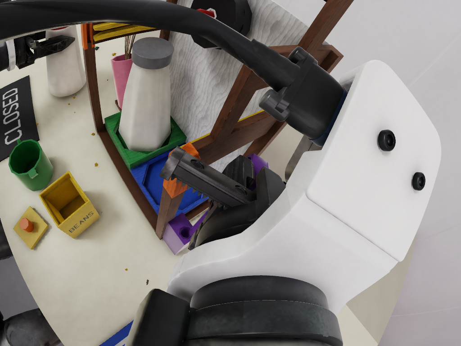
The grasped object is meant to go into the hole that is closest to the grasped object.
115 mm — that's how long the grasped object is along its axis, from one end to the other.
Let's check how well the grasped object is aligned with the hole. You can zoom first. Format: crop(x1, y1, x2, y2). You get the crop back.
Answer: crop(130, 170, 230, 270)
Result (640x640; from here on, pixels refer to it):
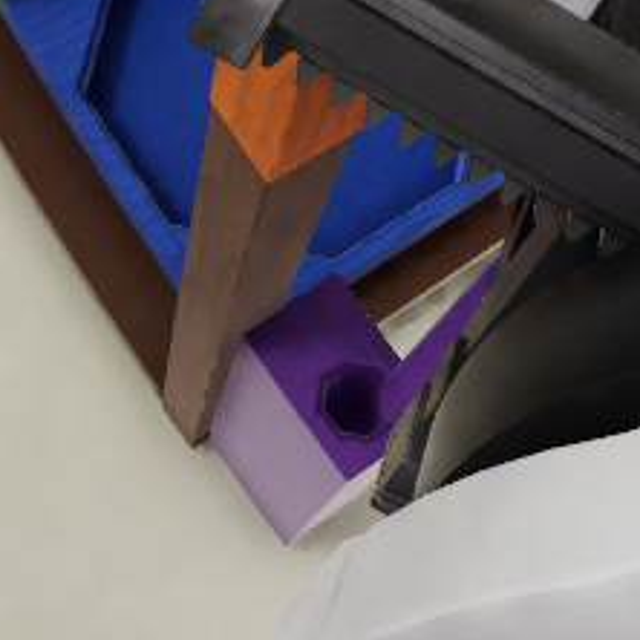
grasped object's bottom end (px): (399, 407)
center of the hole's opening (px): (359, 399)
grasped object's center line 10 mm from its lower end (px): (424, 381)
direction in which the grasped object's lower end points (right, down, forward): [-0.51, 0.61, 0.60]
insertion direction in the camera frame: [-0.34, 0.45, 0.82]
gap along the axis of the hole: 2.8 mm
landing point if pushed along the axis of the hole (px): (396, 411)
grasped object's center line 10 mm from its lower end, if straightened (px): (411, 394)
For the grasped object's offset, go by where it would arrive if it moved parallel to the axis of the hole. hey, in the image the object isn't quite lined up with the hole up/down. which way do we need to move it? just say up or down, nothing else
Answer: up
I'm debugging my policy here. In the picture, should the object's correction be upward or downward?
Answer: Upward
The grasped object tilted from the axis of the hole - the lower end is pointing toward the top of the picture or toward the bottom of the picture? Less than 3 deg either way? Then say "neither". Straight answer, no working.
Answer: down
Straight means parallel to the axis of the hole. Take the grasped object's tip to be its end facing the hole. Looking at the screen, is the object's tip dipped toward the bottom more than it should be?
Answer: Yes
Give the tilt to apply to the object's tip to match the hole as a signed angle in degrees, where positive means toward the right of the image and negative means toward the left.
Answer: +12°
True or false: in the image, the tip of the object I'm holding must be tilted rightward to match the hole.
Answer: True
